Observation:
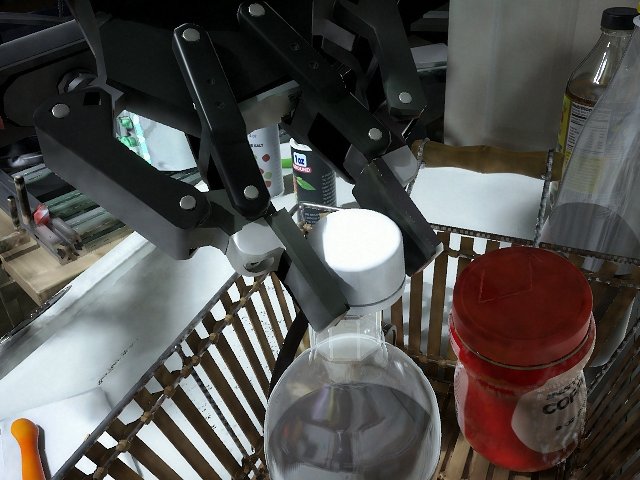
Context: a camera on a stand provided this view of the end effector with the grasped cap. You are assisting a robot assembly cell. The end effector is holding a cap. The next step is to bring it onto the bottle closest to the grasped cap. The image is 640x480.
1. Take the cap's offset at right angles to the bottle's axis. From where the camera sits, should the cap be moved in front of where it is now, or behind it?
in front

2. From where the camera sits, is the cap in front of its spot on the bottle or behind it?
behind

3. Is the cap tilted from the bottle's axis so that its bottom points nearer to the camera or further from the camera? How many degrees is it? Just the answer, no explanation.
further, 7.5 deg

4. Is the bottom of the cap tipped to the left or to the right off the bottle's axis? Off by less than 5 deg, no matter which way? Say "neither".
neither

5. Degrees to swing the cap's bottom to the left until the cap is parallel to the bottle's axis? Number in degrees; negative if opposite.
1.8

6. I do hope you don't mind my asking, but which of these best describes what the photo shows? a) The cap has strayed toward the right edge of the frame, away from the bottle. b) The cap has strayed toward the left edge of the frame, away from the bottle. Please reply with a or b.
a

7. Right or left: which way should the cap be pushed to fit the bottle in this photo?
It should be pushed to the left.
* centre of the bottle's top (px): (344, 299)
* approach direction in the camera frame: [0.06, 0.84, 0.54]
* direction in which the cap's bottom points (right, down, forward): [0.09, 0.76, 0.64]
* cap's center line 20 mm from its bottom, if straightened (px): (356, 230)
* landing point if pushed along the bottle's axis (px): (359, 297)
